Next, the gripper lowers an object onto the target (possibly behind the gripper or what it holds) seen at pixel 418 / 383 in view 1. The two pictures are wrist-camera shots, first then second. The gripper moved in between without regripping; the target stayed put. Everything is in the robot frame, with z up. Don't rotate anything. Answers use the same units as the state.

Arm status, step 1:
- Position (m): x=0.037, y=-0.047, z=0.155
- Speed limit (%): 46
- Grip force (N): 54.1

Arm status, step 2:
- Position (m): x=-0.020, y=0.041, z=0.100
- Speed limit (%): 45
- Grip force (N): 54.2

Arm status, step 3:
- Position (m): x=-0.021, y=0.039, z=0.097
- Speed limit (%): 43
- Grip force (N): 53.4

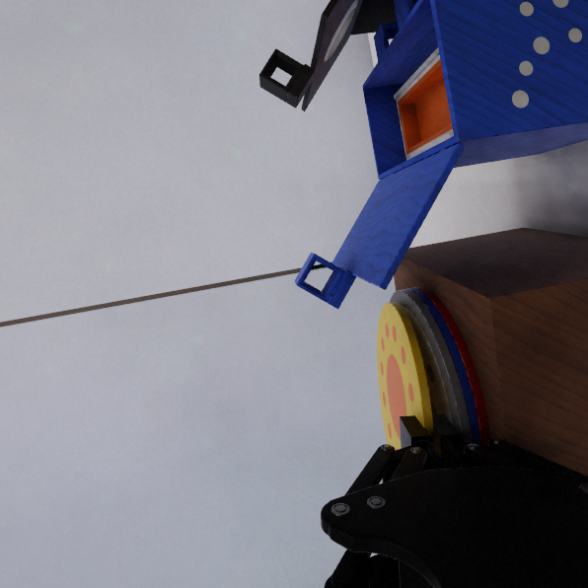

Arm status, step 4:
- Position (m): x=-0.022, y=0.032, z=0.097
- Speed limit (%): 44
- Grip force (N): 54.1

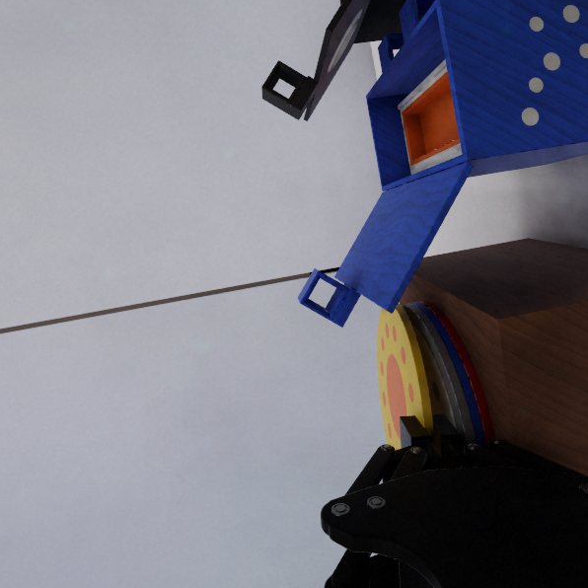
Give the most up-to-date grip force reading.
54.1 N
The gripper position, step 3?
x=-0.021, y=0.039, z=0.097
